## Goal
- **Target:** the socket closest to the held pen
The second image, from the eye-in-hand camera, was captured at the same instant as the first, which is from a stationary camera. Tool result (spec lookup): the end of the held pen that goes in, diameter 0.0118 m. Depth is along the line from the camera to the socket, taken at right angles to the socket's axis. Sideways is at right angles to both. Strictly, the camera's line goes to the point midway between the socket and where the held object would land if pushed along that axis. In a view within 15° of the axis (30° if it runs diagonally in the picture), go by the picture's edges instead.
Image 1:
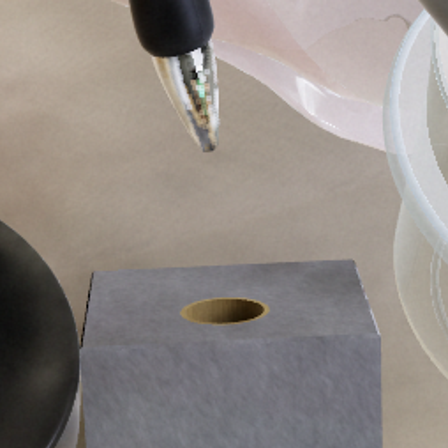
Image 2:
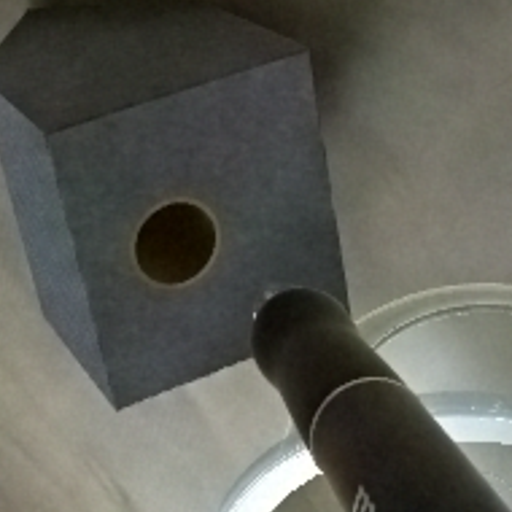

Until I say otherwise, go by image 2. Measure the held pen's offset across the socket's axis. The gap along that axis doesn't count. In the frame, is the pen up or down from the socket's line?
It's up from the line in the frame.
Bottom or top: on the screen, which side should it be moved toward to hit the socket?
bottom
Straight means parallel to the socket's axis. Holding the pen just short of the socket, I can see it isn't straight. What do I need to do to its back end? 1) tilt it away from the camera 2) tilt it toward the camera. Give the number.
1
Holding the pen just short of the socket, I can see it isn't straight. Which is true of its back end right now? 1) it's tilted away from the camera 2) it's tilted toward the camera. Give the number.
2
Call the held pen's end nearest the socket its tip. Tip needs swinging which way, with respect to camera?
Toward the camera.
